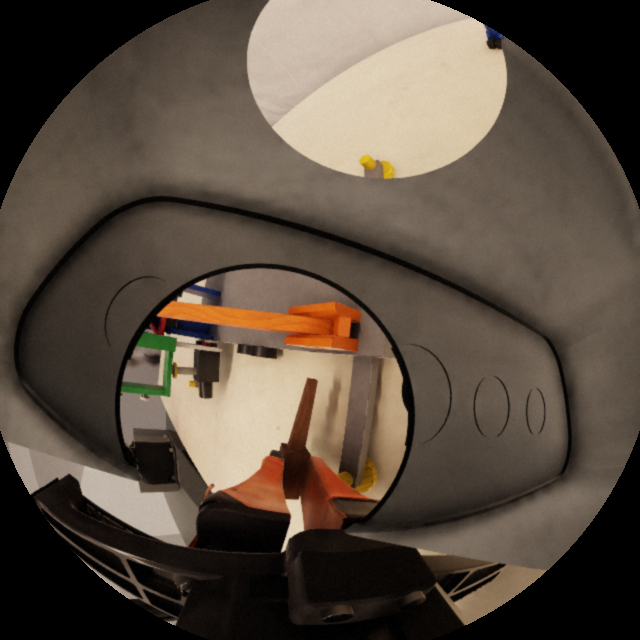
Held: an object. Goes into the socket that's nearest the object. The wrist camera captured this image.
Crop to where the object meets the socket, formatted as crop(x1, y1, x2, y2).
crop(270, 330, 380, 440)
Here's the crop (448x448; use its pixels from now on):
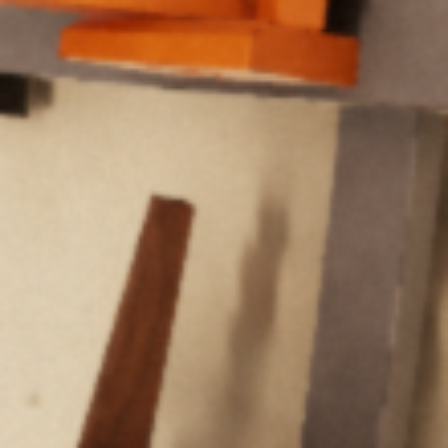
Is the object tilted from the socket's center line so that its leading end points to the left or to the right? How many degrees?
Right, 8°
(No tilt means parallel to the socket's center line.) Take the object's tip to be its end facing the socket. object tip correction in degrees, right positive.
-8
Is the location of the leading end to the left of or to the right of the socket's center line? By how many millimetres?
0.0 mm
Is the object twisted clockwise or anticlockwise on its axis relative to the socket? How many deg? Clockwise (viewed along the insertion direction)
Can't tell exactly from this view: probably between 25° clockwise and 17° anticlockwise. A closer look or another angle would help.
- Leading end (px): (173, 199)
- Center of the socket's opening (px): (185, 70)
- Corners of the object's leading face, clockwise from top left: (150, 192), (186, 199), (196, 205), (159, 198)
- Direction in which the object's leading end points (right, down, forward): [0.23, -0.96, 0.13]
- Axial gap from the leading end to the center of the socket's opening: 16.3 mm
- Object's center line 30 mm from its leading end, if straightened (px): (153, 424)
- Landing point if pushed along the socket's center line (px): (185, 70)
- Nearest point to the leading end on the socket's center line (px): (173, 201)
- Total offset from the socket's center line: 2.2 mm
